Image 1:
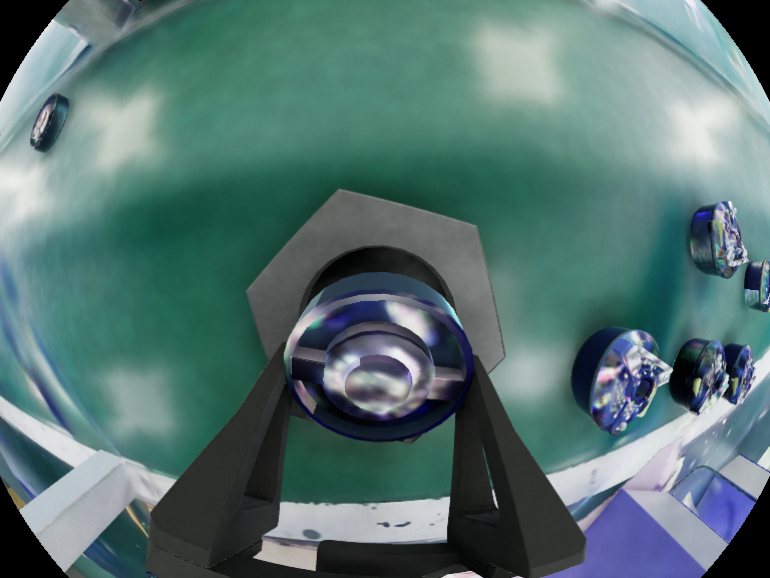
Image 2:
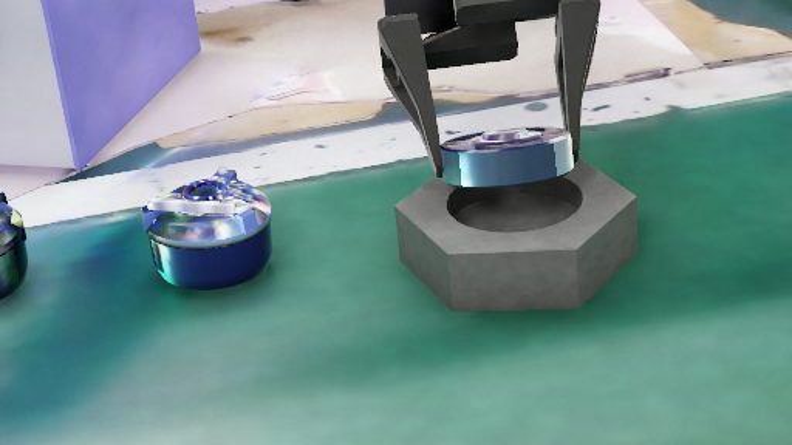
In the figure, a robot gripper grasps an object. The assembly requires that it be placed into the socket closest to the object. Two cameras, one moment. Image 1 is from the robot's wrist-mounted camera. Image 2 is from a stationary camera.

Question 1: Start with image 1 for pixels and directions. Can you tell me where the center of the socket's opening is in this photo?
(377,327)
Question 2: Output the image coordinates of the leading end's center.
(379,351)
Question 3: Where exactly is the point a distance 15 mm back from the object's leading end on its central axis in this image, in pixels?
(378,374)
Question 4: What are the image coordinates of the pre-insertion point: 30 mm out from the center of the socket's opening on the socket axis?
(376,347)
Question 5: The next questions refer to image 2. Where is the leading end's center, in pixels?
(508,175)
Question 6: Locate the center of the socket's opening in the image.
(514,200)
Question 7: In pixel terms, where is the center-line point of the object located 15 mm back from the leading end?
(505,146)
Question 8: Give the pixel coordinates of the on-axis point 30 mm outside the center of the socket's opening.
(511,145)
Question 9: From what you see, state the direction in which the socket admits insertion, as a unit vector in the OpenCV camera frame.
[0.09, 0.88, 0.46]
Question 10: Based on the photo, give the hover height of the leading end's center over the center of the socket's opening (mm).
10.3
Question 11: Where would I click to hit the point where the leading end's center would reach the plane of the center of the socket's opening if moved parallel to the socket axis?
(509,194)
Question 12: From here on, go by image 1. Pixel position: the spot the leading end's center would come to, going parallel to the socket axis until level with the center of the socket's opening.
(379,344)
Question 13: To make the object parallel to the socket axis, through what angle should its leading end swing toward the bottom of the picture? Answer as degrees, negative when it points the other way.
16
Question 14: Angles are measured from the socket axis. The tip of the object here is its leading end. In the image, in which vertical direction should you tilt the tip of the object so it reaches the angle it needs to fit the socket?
Down
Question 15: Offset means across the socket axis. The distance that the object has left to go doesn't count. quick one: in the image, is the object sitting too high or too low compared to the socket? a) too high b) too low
b
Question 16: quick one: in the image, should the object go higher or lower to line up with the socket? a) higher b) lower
a
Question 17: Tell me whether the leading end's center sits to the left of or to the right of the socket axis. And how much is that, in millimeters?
0.8 mm right
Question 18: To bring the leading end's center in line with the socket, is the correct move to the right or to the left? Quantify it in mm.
0.8 mm left
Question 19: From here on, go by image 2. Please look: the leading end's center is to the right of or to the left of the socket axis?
Left
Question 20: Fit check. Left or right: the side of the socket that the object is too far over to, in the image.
Left
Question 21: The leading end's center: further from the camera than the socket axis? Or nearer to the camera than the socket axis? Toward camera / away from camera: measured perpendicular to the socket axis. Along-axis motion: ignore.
Further
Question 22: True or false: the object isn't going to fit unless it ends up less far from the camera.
True
